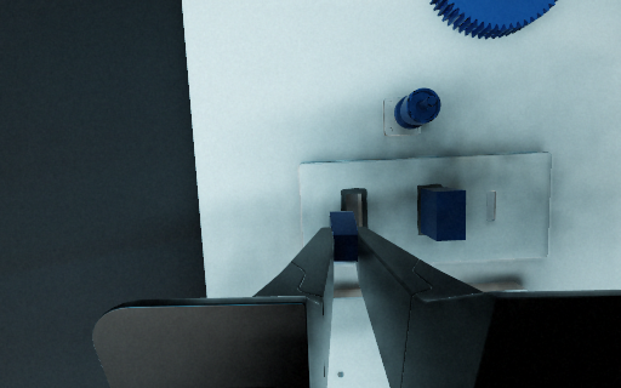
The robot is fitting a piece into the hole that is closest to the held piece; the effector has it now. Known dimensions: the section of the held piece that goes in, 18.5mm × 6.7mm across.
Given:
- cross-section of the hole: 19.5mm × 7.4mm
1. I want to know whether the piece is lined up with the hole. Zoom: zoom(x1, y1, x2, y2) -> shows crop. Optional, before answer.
zoom(260, 160, 390, 290)
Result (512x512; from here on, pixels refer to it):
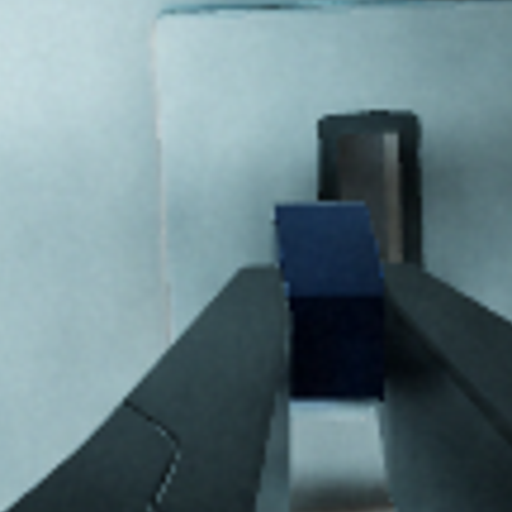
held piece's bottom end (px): (311, 282)
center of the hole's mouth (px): (371, 214)
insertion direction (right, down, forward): [-0.01, -0.10, 0.99]
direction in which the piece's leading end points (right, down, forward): [0.01, -0.10, 1.00]
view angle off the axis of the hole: 13°
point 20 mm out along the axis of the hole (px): (403, 248)
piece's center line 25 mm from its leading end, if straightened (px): (340, 346)
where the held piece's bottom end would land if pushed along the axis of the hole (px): (305, 269)
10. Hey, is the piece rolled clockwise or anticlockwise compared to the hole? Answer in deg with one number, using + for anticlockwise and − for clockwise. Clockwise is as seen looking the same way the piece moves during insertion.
-2
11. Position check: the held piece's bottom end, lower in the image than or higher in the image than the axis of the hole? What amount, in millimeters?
lower, 6.6 mm
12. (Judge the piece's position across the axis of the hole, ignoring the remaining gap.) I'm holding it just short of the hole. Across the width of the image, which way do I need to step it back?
To the right.
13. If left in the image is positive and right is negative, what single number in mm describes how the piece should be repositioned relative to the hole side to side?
-7.8 mm
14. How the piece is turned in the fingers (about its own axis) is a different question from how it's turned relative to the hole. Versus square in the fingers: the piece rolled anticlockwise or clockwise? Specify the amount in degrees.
clockwise, 1°
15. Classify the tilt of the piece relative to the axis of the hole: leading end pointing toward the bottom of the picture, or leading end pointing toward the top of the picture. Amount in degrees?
0°
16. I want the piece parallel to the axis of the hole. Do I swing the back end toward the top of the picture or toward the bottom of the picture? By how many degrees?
0°
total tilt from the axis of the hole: 1°
